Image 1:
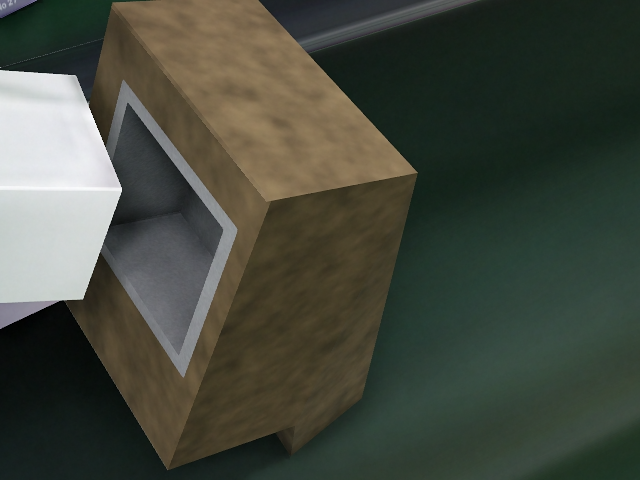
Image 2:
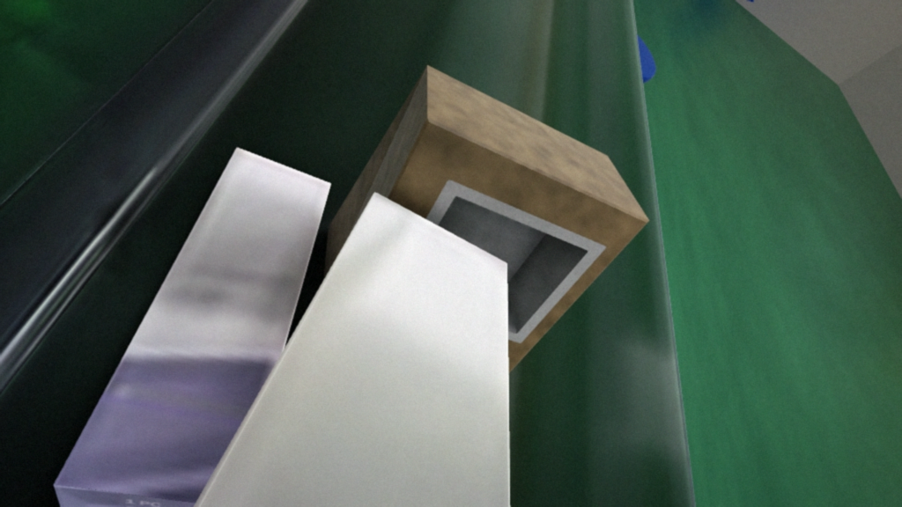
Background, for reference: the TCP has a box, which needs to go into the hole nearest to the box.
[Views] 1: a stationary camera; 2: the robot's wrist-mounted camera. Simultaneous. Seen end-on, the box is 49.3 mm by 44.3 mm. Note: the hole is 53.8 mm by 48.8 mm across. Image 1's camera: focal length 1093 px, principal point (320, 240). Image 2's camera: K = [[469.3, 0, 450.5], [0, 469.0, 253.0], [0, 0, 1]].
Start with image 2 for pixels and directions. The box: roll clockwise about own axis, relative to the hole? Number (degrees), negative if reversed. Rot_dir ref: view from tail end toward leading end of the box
2
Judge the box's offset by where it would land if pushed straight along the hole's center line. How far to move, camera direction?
8.2 mm away from the camera.
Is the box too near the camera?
Yes
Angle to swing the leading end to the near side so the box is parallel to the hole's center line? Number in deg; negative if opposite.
8
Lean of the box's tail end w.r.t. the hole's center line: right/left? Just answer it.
left
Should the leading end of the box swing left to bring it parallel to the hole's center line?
yes
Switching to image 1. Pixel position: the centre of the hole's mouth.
(153, 229)
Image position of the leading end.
(79, 187)
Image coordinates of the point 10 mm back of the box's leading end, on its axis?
(45, 186)
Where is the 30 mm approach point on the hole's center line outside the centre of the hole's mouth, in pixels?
(54, 248)
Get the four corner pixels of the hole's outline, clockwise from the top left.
(127, 101), (223, 229), (178, 356), (94, 229)
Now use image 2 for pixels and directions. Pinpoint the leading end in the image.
(412, 276)
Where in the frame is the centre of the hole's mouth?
(490, 273)
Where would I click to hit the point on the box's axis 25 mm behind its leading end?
(398, 323)
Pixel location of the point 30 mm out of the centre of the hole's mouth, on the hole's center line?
(499, 335)
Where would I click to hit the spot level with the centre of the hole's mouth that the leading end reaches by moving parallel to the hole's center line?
(413, 261)
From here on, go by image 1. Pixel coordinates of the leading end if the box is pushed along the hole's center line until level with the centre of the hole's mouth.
(104, 182)
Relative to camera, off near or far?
Far
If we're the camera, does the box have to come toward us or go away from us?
toward us
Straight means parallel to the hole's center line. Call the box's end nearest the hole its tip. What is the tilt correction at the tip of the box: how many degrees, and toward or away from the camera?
5° away from the camera
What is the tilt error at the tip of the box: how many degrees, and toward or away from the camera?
5° toward the camera
